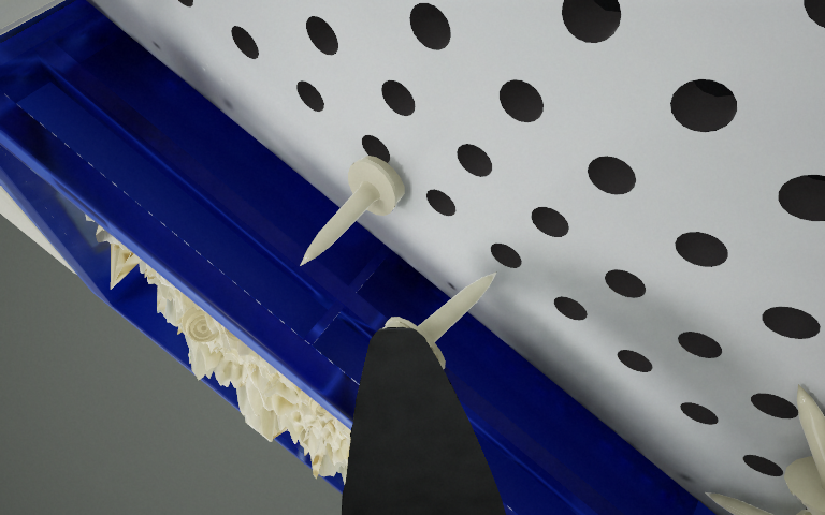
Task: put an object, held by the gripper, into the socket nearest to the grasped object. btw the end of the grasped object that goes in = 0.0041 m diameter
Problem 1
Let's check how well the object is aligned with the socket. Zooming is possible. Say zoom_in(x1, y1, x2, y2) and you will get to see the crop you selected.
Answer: zoom_in(430, 170, 590, 330)
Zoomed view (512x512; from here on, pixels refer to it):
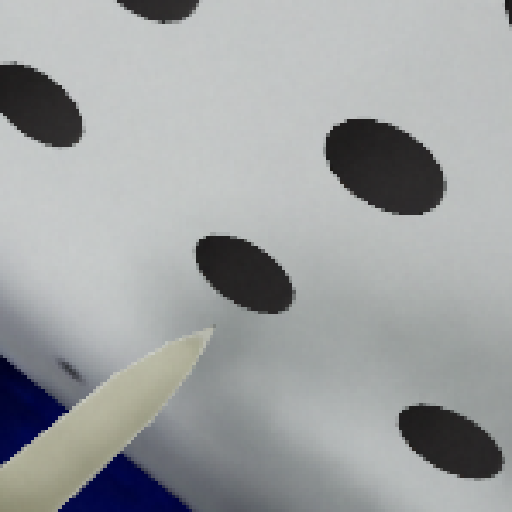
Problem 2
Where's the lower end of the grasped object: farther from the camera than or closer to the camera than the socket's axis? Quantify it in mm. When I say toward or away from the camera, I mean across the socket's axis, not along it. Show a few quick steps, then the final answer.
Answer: Leading end at (216, 324), socket at (243, 274)
Gap along the axis ≈ 6.9 mm
Pushed straight in, it lands at (253, 270)
Its miss has a component of 8.8 px closer to the camera
Scale that way ≈ 5.98 px/mm
Offset = 8.8 / 5.98 = 1.5 mm
Answer: closer, 1.5 mm
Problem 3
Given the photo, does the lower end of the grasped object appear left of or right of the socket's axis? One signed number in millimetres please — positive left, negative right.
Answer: -0.6
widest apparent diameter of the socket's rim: 113 px
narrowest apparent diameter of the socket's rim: 60 px
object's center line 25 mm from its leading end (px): (19, 497)
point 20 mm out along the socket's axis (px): (131, 435)
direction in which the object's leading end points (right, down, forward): [0.72, -0.56, 0.41]
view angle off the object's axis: 60°
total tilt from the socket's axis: 12°
